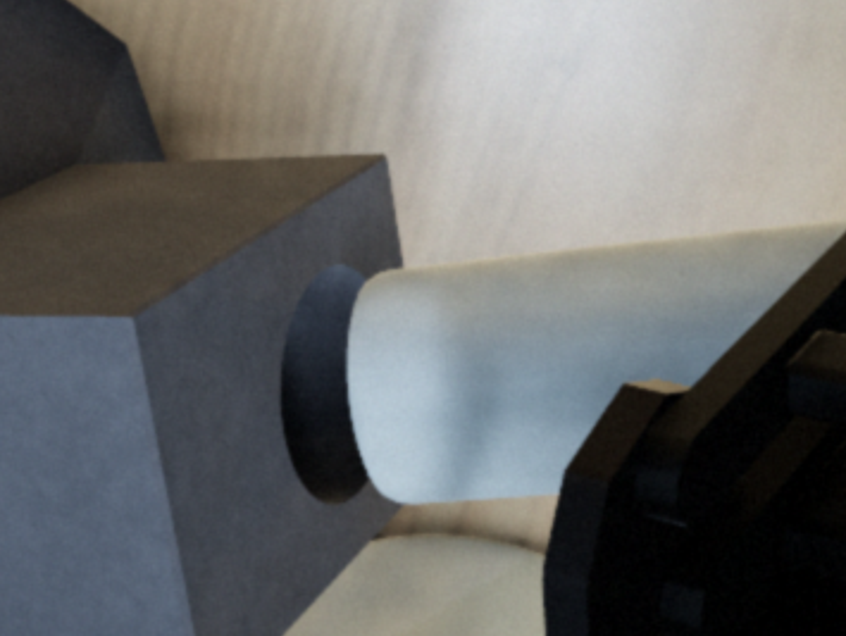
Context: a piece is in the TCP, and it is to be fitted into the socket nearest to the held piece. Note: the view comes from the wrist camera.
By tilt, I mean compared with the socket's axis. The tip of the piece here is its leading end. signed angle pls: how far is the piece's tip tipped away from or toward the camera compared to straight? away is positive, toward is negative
-7°
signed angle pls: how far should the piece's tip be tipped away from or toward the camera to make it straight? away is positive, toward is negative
+7°
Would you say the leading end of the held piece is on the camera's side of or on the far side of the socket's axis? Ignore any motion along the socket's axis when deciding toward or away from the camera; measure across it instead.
camera's side
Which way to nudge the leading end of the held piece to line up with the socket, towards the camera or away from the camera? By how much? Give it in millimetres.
8 mm away
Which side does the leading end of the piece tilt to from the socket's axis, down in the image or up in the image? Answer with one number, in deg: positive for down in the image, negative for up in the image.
6
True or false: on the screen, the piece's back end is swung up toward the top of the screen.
True
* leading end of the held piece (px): (383,387)
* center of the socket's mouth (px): (340,383)
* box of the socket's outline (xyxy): [280, 265, 392, 503]
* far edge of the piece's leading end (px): (420,389)
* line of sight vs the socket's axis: 62°
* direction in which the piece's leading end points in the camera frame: [-0.95, 0.12, 0.28]
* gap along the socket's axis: 10 mm
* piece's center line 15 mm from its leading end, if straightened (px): (516,390)
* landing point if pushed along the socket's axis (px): (302,385)
